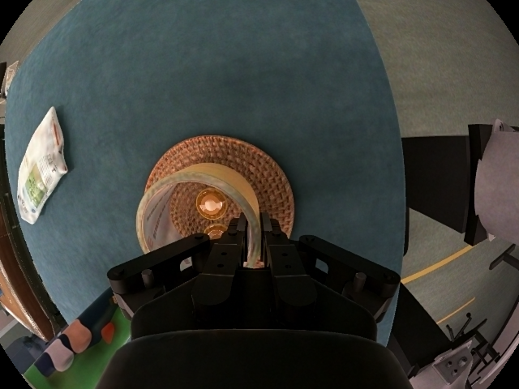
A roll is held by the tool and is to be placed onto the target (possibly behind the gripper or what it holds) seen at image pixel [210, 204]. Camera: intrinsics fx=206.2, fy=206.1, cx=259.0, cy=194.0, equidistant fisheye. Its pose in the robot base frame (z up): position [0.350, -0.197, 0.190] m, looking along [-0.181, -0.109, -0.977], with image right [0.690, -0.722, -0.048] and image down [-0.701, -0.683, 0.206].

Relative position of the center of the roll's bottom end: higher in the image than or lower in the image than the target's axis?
lower
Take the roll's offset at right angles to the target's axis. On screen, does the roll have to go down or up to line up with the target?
Up
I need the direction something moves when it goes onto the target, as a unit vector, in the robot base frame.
[0.00, 0.00, -1.00]
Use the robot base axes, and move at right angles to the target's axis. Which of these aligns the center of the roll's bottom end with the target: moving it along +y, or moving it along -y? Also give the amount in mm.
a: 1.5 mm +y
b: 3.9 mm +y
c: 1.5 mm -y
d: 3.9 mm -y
b
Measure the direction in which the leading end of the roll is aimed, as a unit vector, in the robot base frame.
[-0.02, 0.09, -1.00]
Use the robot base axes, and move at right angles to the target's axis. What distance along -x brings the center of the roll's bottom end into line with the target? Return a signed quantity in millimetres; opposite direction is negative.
-4.1
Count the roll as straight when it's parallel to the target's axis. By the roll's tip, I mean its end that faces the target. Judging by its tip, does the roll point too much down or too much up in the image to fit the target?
up
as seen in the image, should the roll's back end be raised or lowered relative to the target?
it should be raised.
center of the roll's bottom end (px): [209, 212]
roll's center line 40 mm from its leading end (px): [198, 231]
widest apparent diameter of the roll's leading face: 97 px
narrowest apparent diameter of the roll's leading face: 90 px
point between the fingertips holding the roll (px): [254, 227]
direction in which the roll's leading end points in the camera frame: [-0.03, -0.26, 0.97]
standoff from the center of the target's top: 5.0 mm
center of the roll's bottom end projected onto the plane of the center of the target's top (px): [210, 210]
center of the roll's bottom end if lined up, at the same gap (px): [208, 206]
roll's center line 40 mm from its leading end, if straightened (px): [194, 228]
